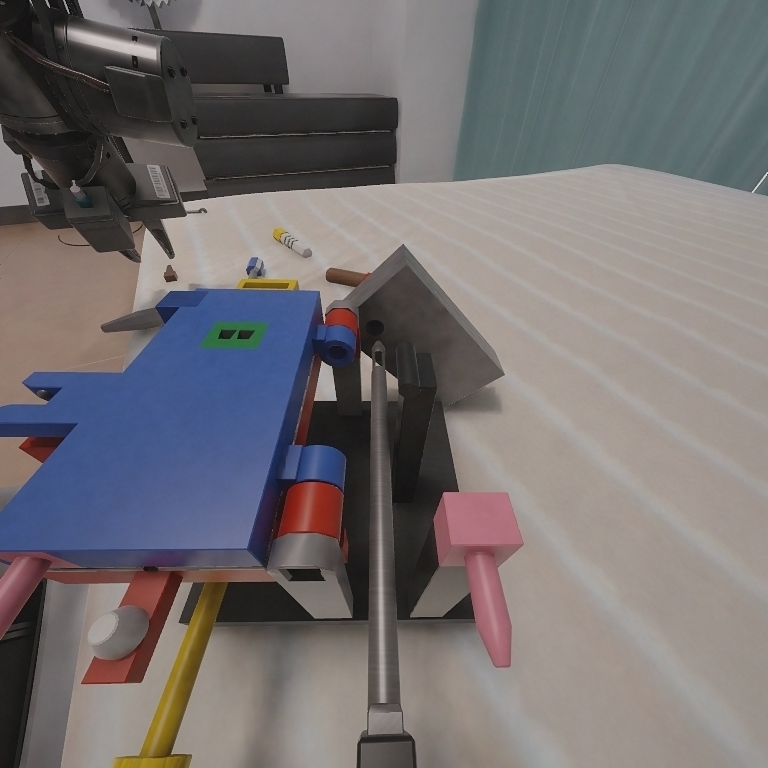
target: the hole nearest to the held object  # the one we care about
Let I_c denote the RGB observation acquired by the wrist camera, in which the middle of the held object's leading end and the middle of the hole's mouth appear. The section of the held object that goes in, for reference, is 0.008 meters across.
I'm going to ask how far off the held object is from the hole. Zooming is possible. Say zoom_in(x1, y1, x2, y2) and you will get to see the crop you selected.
zoom_in(330, 290, 430, 390)
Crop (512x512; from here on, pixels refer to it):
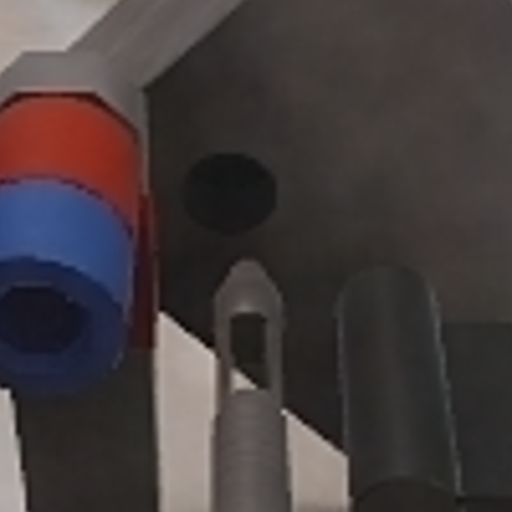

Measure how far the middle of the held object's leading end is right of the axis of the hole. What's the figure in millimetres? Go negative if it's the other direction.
+2.3

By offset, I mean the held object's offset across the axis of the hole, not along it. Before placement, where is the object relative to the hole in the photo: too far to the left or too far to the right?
It's too far to the right.

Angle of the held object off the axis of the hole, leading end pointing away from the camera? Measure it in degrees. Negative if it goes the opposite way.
+2
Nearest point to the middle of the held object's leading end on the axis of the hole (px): (227, 274)
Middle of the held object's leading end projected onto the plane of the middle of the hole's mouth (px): (247, 190)
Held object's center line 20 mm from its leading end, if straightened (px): (247, 384)
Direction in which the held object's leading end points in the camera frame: [-0.02, -0.68, 0.73]
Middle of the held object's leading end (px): (247, 271)
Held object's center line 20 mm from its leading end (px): (249, 378)
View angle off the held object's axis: 35°
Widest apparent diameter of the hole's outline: 97 px
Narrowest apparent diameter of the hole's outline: 81 px
